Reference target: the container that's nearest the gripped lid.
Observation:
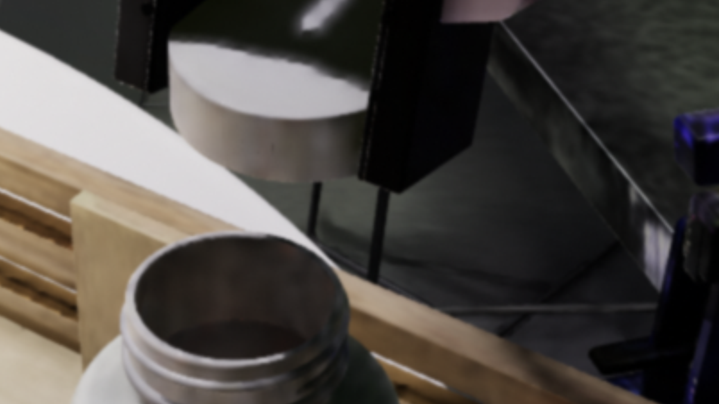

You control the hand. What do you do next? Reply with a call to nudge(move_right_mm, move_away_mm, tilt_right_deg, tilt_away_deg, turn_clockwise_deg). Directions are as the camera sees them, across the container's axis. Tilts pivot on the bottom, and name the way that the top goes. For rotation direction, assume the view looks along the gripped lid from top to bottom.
nudge(-10.4, -3.6, 2, 4, 0)
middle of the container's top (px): [234, 293]
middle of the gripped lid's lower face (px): [304, 98]
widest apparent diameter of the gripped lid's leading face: 269 px
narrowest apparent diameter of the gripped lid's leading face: 160 px
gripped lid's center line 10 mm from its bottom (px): [303, 43]
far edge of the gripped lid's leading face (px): [303, 22]
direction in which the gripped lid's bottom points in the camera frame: [0.05, 0.74, 0.67]
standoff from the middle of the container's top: 34.3 mm
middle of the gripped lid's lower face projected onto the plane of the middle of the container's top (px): [299, 280]
